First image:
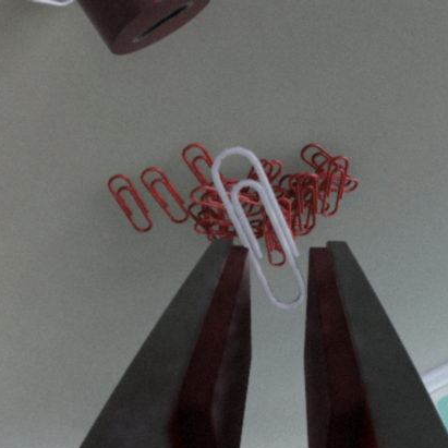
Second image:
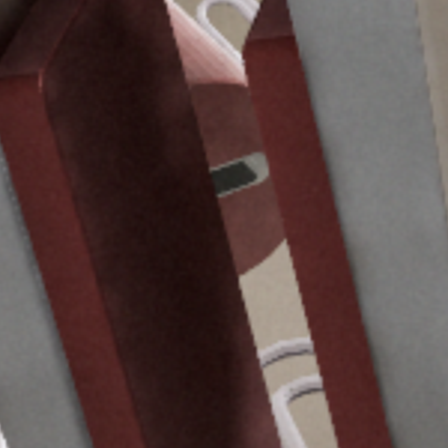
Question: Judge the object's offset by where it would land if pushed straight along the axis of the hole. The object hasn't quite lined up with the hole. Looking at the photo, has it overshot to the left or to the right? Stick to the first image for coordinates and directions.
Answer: It has overshot to the left.

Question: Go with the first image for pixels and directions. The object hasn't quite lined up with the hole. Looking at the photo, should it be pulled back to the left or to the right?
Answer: It should be pulled back to the right.

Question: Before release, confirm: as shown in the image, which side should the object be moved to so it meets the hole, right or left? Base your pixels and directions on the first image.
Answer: Right

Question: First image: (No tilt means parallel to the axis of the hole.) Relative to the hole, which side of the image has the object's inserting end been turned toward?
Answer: Right

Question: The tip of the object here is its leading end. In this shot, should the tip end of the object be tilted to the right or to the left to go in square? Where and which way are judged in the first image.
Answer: It should be tilted to the left.

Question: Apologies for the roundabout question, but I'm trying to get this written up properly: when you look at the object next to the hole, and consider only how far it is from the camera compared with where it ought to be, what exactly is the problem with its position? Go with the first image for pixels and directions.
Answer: It's too far from the camera

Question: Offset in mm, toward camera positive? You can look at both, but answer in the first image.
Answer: -3.0 mm
